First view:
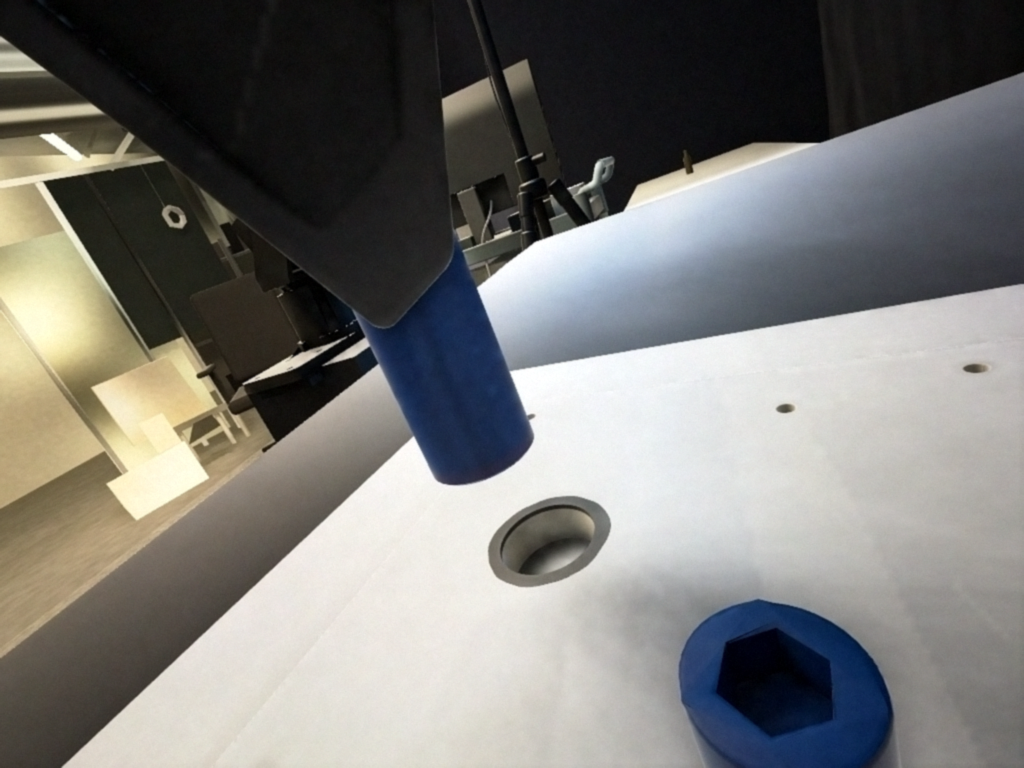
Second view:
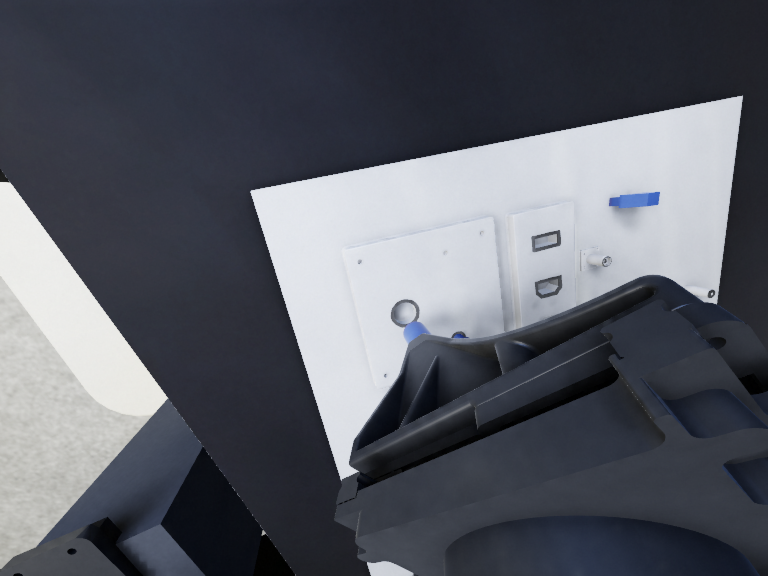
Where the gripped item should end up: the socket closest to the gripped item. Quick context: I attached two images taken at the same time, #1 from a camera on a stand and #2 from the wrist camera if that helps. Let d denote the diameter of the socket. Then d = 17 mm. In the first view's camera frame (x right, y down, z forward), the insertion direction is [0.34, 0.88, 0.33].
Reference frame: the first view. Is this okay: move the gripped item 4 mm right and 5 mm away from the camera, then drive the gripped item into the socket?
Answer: Yes. It's already straight, so go ahead.
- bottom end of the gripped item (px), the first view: (484, 454)
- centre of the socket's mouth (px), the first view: (546, 536)
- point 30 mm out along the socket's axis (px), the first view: (483, 384)
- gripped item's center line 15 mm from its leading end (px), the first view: (444, 364)
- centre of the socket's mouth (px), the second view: (405, 313)
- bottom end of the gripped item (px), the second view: (414, 332)
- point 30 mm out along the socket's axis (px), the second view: (417, 329)
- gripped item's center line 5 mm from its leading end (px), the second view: (416, 335)
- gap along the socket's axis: 21 mm
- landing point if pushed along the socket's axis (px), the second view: (406, 321)
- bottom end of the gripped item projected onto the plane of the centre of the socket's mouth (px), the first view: (532, 563)
